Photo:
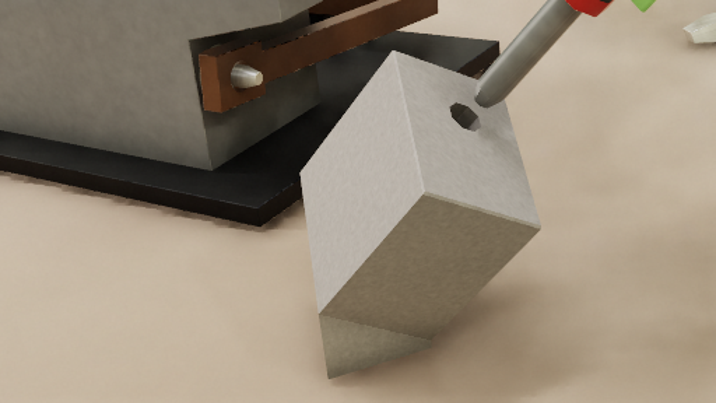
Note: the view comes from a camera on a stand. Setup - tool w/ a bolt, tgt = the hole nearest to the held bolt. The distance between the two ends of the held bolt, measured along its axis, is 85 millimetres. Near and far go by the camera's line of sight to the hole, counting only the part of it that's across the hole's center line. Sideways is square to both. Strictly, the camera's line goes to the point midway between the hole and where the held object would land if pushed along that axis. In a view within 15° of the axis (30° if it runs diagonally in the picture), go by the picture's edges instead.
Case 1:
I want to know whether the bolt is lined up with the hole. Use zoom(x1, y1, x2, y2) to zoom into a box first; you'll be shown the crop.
zoom(440, 10, 620, 190)
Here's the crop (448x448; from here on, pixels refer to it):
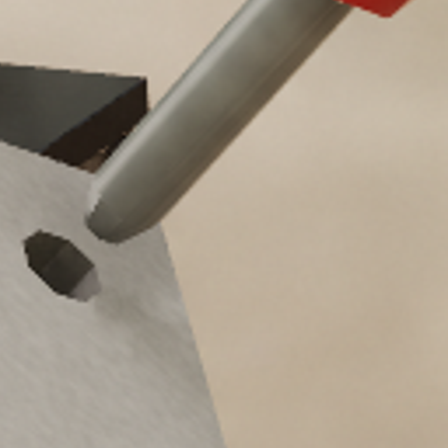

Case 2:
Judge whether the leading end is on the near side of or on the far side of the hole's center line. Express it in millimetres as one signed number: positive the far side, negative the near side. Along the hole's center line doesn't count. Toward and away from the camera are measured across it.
2.2

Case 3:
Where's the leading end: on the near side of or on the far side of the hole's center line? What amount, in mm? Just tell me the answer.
2.2 mm to the far side

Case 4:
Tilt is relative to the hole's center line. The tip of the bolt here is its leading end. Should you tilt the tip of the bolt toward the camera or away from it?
toward

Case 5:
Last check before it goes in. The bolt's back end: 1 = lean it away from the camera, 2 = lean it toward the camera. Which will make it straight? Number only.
1
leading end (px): [102, 227]
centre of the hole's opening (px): [62, 266]
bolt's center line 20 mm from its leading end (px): [214, 101]
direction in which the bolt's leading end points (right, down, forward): [-0.49, 0.58, 0.65]
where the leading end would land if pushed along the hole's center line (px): [73, 260]
